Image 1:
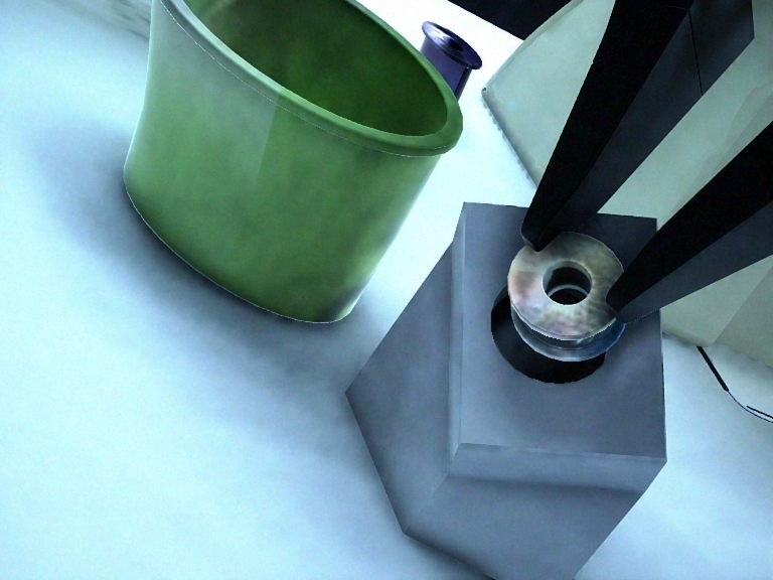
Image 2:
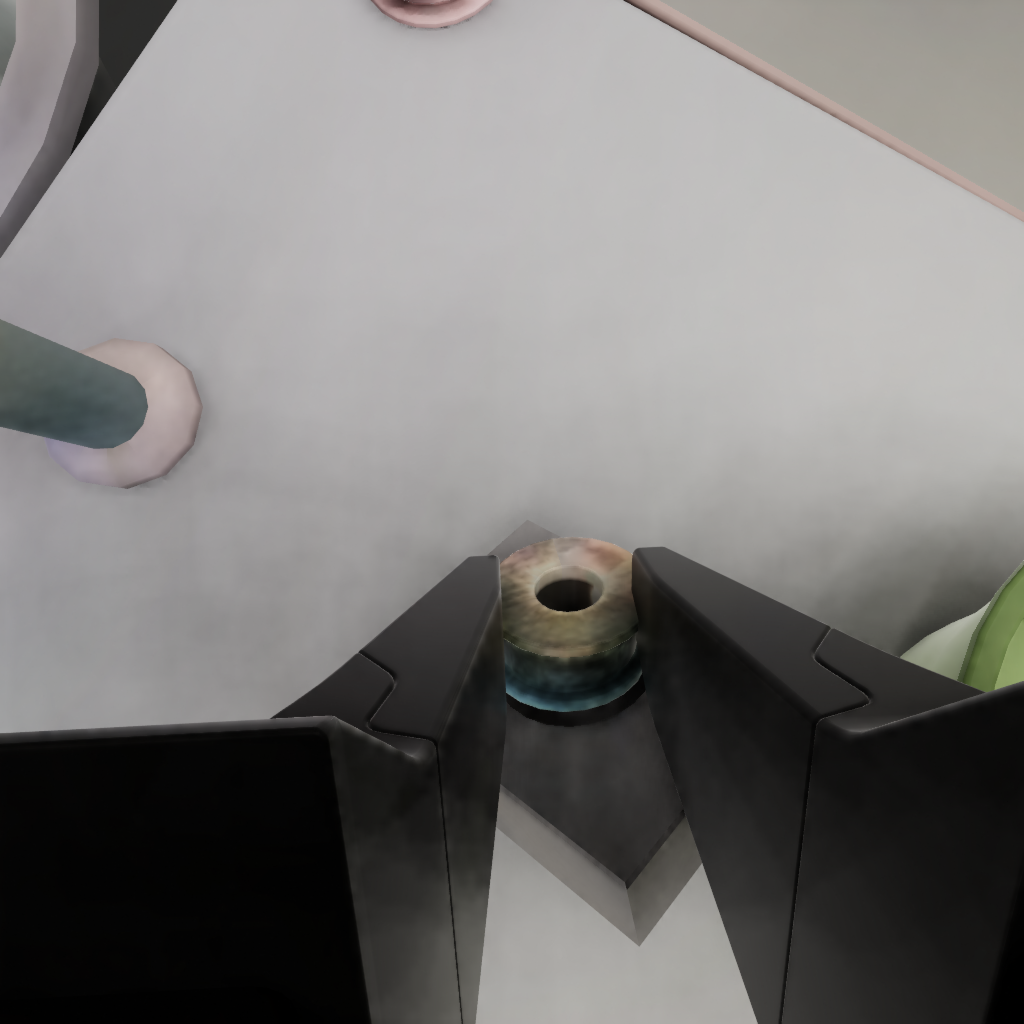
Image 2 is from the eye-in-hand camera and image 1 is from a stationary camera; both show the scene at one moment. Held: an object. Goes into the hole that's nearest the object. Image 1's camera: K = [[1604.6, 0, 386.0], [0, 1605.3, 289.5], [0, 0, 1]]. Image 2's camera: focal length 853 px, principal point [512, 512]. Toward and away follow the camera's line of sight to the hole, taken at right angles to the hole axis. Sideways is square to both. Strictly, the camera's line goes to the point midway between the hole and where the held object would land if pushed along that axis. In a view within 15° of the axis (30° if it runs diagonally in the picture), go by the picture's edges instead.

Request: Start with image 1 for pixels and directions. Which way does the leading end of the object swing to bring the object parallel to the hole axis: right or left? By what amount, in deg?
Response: 8 degrees left
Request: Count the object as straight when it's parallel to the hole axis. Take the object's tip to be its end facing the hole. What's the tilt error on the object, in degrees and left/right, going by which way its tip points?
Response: 8° right
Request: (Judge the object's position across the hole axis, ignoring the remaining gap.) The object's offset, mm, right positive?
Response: 2 mm
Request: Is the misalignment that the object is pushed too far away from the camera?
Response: Yes
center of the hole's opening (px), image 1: [552, 326]
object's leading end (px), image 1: [568, 309]
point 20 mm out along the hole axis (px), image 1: [572, 280]
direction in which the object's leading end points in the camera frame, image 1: [0.04, 0.45, 0.89]
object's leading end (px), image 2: [567, 650]
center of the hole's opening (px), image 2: [574, 655]
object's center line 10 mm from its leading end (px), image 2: [563, 597]
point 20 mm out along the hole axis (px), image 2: [553, 561]
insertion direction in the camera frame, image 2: [0.19, 0.73, 0.66]
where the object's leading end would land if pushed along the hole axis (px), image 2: [572, 670]
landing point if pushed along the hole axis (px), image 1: [563, 320]
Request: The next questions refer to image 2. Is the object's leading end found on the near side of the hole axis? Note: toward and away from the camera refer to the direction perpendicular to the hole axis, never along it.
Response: yes
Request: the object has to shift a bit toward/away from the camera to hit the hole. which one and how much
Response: away, 3 mm
